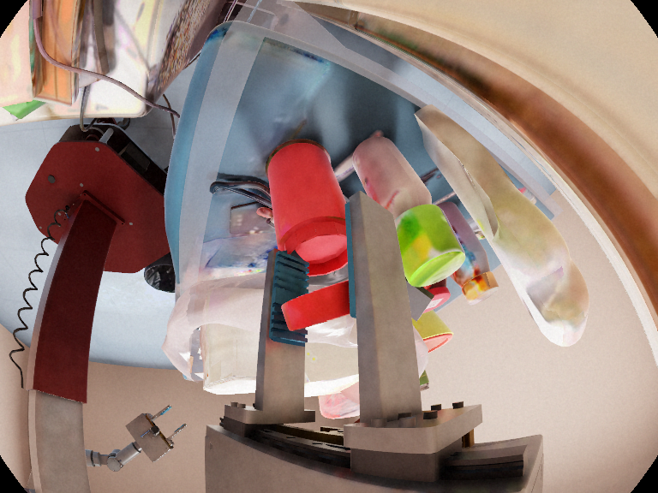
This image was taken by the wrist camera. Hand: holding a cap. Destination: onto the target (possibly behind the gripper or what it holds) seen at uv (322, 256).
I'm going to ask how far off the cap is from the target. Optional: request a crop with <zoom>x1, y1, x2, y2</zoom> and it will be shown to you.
<zoom>220, 100, 470, 350</zoom>
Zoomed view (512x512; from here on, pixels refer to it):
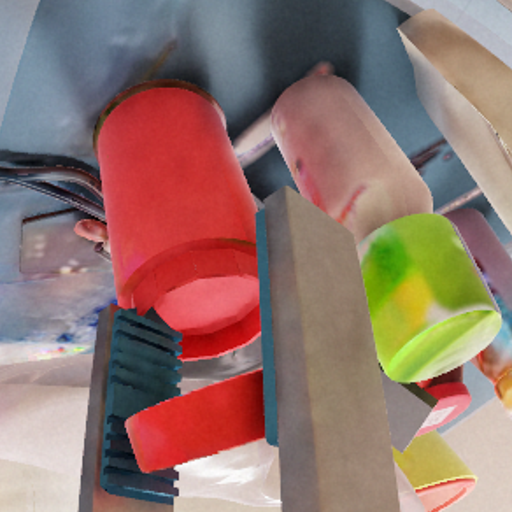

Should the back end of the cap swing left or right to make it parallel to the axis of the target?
Left

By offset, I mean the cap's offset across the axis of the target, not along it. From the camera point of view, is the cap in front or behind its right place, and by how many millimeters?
In front, 19 mm

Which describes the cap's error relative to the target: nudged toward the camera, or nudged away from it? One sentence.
It's nudged toward the camera.

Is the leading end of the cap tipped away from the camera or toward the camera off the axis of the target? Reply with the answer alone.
Toward

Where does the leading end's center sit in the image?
(230, 388)

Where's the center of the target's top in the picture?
(208, 321)

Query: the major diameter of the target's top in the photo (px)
147 px

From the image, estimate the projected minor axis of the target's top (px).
82 px

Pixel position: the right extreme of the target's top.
(280, 301)

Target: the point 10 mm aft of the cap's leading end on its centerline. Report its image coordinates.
(244, 432)

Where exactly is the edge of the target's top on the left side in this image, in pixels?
(136, 340)

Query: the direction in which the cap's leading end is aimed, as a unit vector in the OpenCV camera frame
[-0.31, -0.92, 0.24]

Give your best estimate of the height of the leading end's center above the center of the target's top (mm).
31 mm

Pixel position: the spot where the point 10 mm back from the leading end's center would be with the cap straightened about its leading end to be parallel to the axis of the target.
(241, 430)

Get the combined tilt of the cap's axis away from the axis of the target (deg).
21°
